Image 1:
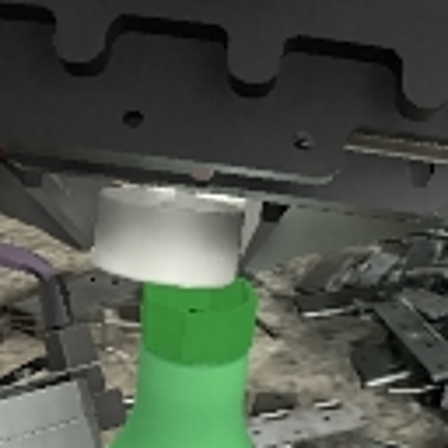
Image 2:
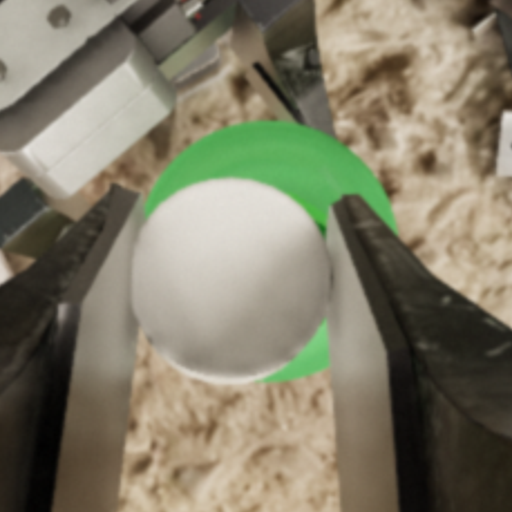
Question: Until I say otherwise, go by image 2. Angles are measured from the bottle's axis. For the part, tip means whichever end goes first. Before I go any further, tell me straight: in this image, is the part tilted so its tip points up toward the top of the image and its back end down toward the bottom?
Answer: No

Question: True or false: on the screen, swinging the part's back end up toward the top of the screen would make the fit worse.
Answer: True

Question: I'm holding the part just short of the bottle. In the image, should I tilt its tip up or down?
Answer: Up

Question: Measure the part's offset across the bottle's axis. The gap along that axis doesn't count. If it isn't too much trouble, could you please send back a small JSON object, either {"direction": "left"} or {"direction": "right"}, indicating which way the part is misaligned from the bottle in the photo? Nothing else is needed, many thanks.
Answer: {"direction": "left"}

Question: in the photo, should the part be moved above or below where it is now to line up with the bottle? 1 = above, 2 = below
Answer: 1

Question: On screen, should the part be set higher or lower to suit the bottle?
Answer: higher

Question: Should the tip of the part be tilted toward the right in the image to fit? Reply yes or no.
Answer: yes

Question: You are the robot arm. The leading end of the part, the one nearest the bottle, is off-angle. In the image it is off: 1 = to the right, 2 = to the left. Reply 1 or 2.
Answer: 2

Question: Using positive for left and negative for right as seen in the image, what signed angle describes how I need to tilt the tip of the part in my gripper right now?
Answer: -3.0°
